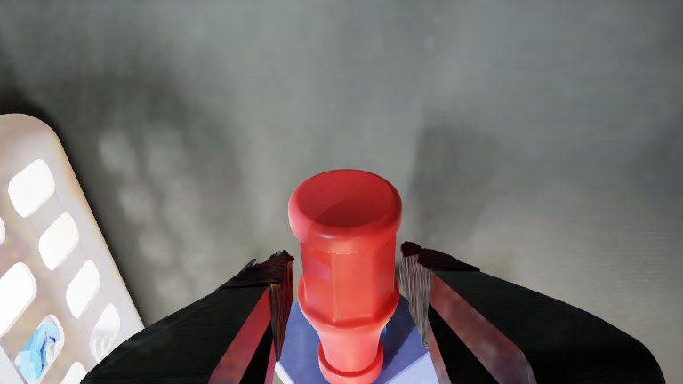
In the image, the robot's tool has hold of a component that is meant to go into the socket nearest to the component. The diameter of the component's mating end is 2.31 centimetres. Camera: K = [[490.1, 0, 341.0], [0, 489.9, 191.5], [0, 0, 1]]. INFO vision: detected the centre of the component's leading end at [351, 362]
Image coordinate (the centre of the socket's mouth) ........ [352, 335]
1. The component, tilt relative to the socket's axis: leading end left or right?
Left
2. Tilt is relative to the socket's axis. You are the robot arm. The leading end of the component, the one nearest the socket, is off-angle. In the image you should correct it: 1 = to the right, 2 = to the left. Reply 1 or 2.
1
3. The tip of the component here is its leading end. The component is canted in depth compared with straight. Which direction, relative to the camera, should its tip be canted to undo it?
Toward the camera
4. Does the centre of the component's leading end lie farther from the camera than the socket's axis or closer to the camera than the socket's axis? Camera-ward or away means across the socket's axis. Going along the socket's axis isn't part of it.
Closer
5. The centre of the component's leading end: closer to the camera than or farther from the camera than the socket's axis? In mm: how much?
18.3 mm closer
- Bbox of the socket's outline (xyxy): [319, 311, 386, 363]
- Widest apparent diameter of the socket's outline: 70 px
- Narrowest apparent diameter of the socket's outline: 47 px
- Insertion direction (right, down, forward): [0.29, 0.86, 0.42]
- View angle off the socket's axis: 49°
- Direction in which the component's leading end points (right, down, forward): [0.03, 0.81, 0.59]
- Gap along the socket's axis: 4.6 mm
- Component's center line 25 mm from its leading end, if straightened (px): [330, 310]
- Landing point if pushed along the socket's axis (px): [354, 371]
